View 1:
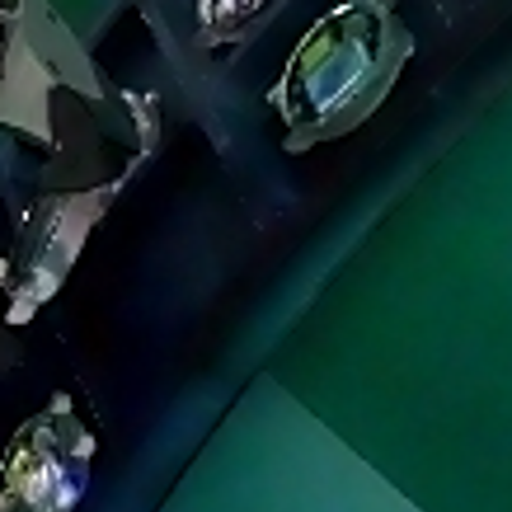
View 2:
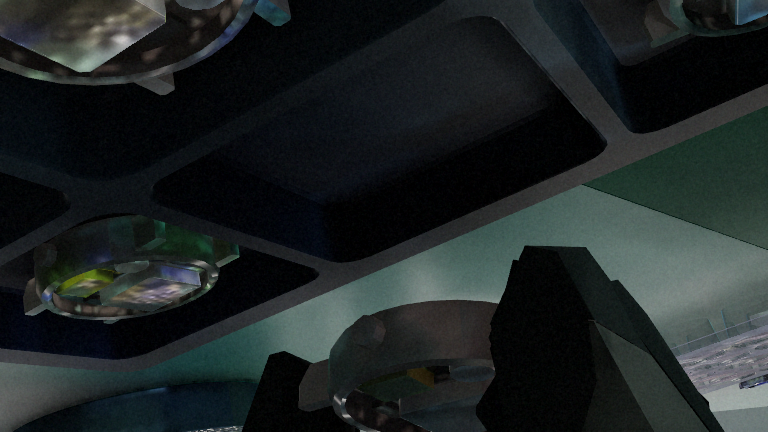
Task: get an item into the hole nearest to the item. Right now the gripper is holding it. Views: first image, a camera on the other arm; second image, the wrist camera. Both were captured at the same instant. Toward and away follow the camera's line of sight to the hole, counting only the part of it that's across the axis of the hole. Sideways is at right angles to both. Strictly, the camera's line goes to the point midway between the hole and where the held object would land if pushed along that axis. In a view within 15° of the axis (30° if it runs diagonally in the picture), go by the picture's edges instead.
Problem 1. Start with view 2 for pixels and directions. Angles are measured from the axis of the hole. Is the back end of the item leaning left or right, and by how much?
Left, 11°
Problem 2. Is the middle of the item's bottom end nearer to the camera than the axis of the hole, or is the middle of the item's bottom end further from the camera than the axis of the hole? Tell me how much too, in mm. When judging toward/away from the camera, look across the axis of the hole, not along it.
nearer, 0.1 mm
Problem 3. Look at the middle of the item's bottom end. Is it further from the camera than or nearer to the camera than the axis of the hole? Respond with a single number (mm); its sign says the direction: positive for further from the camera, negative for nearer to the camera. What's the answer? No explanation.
-0.1
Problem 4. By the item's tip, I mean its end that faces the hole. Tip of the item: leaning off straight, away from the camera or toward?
Away
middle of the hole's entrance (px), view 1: (153, 266)
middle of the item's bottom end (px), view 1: (69, 235)
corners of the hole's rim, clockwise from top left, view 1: (194, 111), (265, 238), (121, 432), (57, 294)
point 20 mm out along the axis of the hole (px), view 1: (102, 247)
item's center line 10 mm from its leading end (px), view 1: (38, 223)
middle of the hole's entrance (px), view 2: (398, 170)
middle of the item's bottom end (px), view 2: (446, 346)
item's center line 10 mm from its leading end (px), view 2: (449, 407)
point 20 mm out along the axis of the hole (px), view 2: (427, 276)
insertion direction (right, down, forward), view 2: [-0.23, -0.90, 0.38]
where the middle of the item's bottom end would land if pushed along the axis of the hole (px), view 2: (397, 169)
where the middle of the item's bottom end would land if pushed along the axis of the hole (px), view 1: (153, 266)
